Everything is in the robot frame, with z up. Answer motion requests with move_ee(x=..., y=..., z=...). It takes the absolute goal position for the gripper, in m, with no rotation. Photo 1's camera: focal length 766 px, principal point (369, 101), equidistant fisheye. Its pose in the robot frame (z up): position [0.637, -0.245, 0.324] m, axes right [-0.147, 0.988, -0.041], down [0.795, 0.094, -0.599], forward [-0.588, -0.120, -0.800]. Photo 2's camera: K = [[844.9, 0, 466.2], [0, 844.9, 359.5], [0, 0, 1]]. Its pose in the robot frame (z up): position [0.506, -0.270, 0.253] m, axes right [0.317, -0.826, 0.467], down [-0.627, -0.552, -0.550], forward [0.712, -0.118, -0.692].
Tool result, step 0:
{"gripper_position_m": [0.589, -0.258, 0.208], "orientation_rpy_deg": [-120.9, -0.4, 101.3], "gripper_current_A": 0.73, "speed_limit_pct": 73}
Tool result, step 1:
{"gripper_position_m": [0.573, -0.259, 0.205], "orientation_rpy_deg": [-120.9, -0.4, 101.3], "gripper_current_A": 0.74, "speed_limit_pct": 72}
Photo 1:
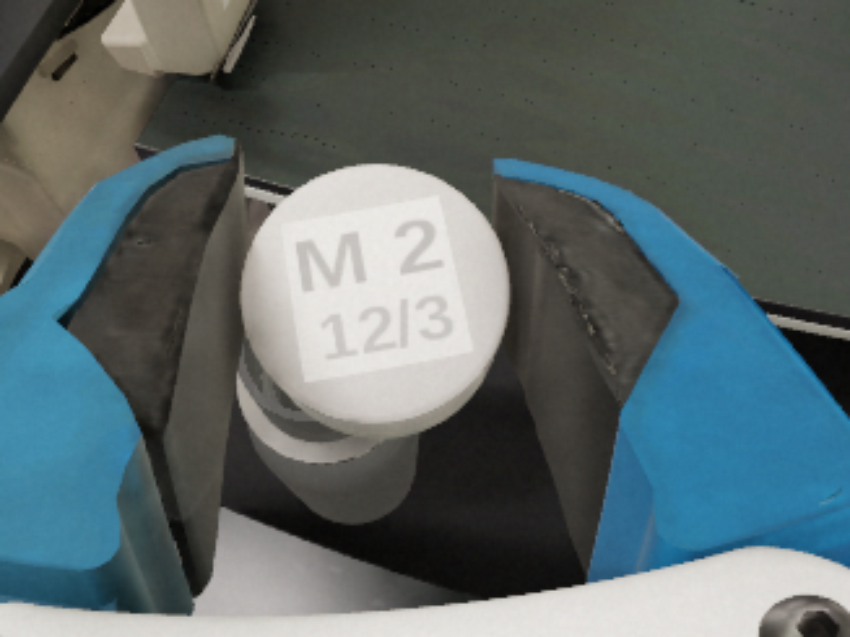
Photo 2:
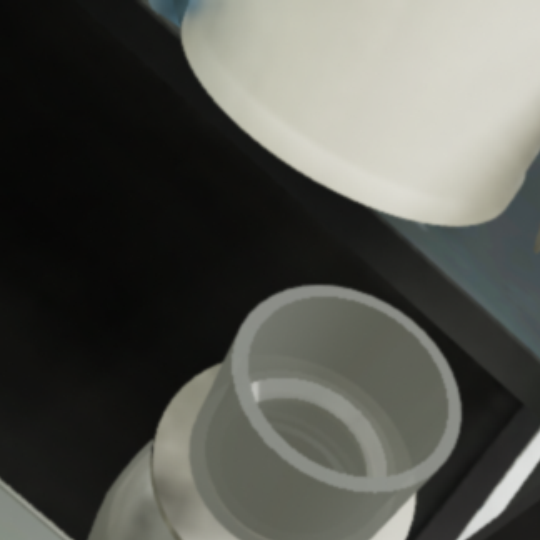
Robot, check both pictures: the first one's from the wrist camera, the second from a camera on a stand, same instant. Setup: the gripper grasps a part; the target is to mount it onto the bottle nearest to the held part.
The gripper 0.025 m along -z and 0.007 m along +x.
move_ee(x=0.580, y=-0.259, z=0.180)
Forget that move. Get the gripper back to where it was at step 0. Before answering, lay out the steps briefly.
Now at [0.573, -0.259, 0.205]
Move by [0.016, 0.001, 0.003]
x: 0.573 + 0.016 = 0.589
y: -0.259 + 0.001 = -0.258
z: 0.205 + 0.003 = 0.208
=> move_ee(x=0.589, y=-0.258, z=0.208)
